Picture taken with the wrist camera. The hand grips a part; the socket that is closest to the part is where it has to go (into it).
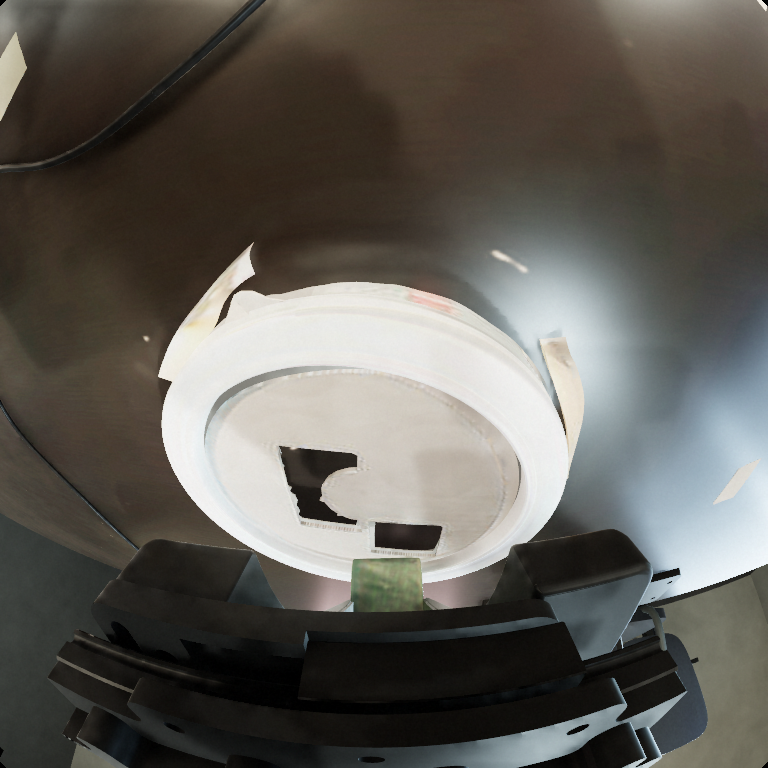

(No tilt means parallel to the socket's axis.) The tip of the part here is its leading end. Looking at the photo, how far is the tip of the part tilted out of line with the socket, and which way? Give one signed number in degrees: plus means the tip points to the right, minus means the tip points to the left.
-6°
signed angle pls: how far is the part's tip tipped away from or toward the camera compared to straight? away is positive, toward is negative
-5°
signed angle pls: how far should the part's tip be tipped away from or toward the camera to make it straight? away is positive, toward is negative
+5°
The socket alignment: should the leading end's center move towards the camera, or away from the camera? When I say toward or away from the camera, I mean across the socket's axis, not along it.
Away
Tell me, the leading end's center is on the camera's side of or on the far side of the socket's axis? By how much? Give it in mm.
11.7 mm to the camera's side
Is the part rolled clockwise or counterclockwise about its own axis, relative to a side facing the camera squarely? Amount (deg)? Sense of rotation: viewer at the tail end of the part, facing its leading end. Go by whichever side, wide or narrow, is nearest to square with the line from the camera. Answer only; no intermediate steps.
1° counterclockwise
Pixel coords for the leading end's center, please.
[387, 568]
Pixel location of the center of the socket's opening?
[404, 540]
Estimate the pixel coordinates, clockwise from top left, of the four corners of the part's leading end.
[351, 557], [421, 555], [418, 576], [358, 577]
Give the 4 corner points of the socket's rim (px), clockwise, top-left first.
[368, 521], [443, 525], [436, 557], [370, 553]
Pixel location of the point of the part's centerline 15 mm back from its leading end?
[387, 598]
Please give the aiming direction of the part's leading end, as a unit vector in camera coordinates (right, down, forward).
[-0.01, -0.67, 0.74]
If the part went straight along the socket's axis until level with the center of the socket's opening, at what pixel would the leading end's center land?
[391, 528]
